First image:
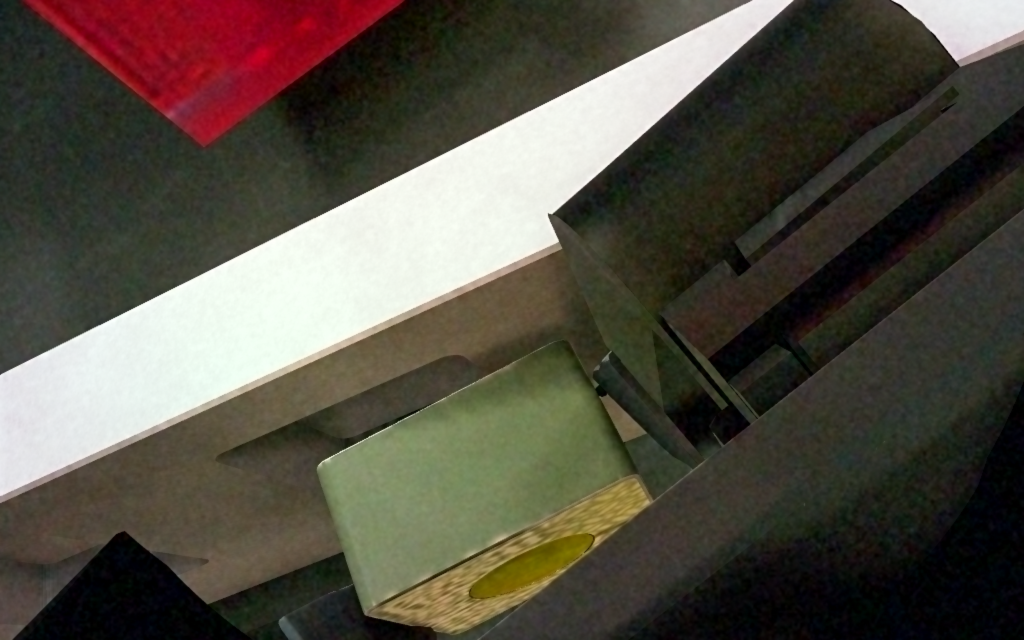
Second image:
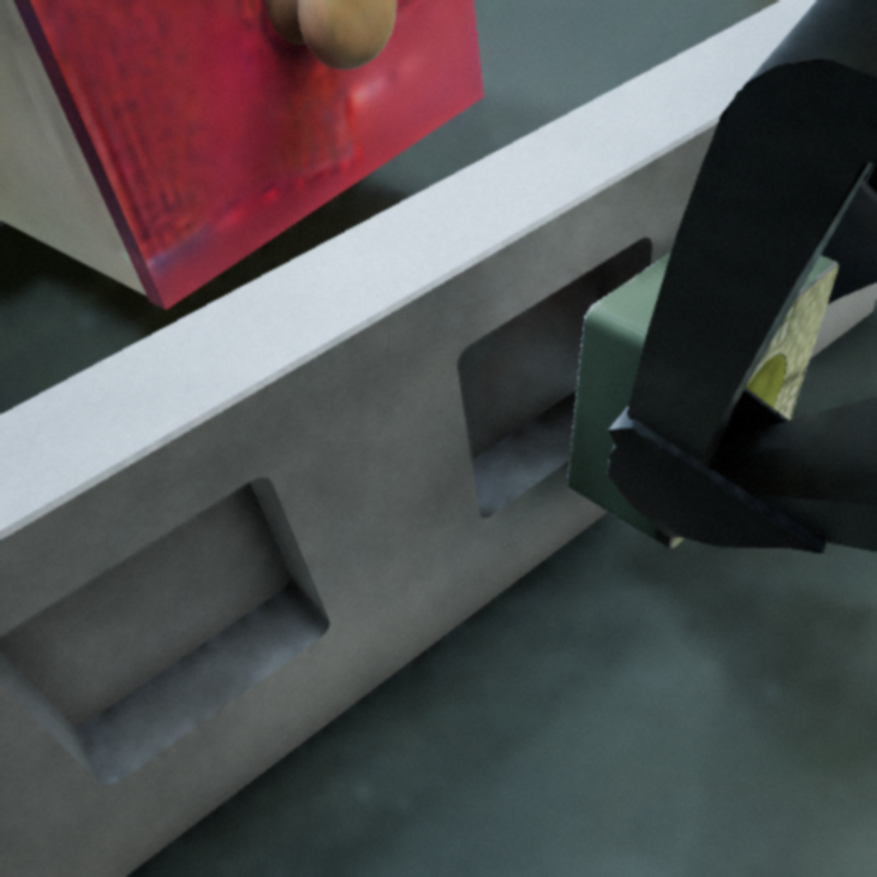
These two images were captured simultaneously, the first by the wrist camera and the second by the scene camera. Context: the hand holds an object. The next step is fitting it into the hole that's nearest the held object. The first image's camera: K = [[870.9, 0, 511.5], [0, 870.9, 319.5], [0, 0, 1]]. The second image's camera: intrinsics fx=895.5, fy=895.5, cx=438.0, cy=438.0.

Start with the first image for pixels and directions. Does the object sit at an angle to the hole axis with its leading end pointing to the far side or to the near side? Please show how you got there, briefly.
If it were straight, the object would be seen about 70° from end-on
It's seen about 69° from end-on
Its back end leans 70 - 69 = 1° to the near side, so its leading end points to the far side
So: Far side
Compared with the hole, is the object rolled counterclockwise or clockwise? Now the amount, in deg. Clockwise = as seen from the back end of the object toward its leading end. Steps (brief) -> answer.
Across its leading end, its midline runs from (366, 495) to (590, 379)
Matched to the hole, that would run from (373, 498) to (586, 374)
So it's rolled about 8° clockwise
So: Clockwise, 8 degrees
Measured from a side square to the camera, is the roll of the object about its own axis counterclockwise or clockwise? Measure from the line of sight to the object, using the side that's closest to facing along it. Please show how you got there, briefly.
Across its leading end, its midline runs from (366, 495) to (590, 379)
Square to the camera, that would run from (359, 490) to (592, 386)
So it's rolled about 9° counterclockwise
So: Counterclockwise
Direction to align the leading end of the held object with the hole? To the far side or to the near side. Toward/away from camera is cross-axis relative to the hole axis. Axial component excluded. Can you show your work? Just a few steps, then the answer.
The first image: leading end at (477, 438), hole at (398, 439)
The second image: leading end at (642, 355), hole at (562, 384)
Let g be the gap along the axis, d the offset away from the first image's camera, and s the offset to the right in the first image
s ≈ 11.7 mm
In the first image it looks 2.5 mm out along the axis: 0.93 g + 0.36 d - 0.02 s = 2.5
In the second image it looks -11.6 mm across the axis (down is positive): 0.84 d - 0.54 s = -11.6
Solving: g = 5.4 mm, d = -6.3 mm
So: Far side
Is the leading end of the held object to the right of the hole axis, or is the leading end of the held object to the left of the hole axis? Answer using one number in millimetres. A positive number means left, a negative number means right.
-11.7
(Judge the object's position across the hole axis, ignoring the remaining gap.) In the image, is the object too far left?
No
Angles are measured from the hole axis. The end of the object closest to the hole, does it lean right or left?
It leans left.
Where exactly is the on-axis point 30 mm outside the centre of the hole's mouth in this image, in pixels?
(440, 634)
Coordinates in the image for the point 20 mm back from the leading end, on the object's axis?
(531, 562)
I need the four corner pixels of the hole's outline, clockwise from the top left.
(207, 459), (457, 350), (556, 422), (355, 503)
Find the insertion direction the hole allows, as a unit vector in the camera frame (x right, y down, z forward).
[-0.26, -0.86, 0.45]
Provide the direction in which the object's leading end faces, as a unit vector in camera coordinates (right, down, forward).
[-0.39, -0.80, 0.46]
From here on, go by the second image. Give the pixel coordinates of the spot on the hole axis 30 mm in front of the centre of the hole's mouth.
(703, 484)
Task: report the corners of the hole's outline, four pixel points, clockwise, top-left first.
(455, 353), (653, 230), (643, 407), (480, 523)
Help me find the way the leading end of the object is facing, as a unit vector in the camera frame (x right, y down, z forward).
[-0.72, -0.46, 0.53]
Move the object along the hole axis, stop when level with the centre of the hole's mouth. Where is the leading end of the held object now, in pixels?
(619, 340)
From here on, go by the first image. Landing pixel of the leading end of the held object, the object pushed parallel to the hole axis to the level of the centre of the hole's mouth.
(469, 406)
